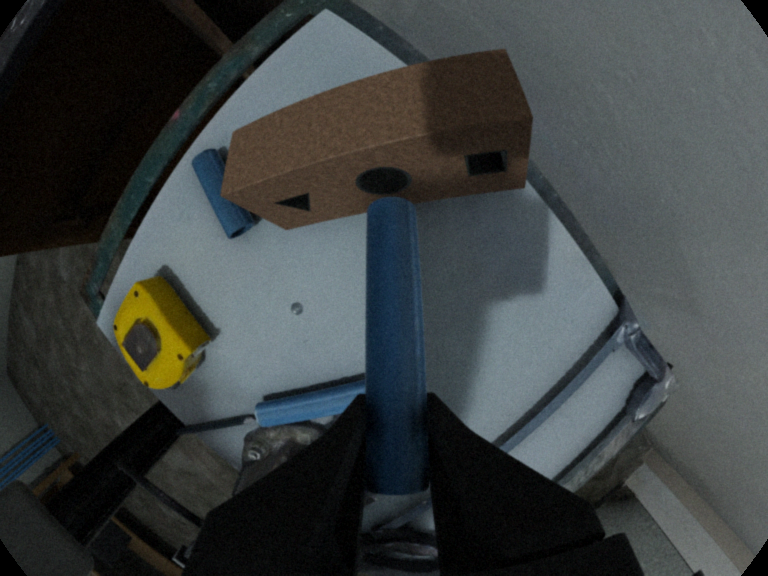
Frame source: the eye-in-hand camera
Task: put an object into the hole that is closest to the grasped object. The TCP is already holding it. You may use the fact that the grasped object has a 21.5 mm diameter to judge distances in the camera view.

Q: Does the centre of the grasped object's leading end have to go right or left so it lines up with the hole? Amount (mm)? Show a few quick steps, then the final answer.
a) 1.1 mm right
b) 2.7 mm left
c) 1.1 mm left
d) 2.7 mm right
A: Leading end at (391, 211), hole at (383, 181)
Gap along the axis ≈ 14.3 mm
Pushed straight in, it lands at (389, 183)
Its miss has a component of 6.0 px right
Scale that way ≈ 2.2 px/mm
Offset = 6.0 / 2.2 = 2.7 mm
So: b
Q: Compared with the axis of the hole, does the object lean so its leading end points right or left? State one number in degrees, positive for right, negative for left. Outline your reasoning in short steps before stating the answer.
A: Leading end at (391, 211)
50 mm back along its center line: (394, 321)
If it were straight, that would be at (397, 326)
The difference has a component of 2.8 px left
At about 2.58 px/mm, that's 2.8 / 2.58 = 1.1 mm
Its tail end leans asin(1.1 / 50) = 1° that way, so its leading end points right
So: +1
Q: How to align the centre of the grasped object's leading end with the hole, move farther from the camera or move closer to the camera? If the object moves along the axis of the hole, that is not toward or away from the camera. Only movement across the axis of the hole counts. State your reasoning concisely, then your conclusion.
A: Leading end at (391, 211), hole at (383, 181)
Gap along the axis ≈ 14.3 mm
Pushed straight in, it lands at (389, 183)
Its miss has a component of 1.9 px farther from the camera
Scale that way ≈ 1.07 px/mm
Offset = 1.9 / 1.07 = 1.8 mm
So: Closer
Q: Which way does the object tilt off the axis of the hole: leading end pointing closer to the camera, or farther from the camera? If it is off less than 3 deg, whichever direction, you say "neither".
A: Farther
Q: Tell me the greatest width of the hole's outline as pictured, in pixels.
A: 50
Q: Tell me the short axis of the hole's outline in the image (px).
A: 24
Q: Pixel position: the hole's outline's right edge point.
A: (408, 180)
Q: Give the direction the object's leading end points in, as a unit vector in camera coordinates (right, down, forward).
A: [-0.01, -0.92, 0.38]
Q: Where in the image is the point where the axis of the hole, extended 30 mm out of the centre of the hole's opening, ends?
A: (386, 244)
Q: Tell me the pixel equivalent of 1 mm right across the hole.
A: 2.2
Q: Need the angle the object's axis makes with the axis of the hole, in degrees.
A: 12
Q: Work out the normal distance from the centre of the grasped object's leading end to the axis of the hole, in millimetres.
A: 3.3
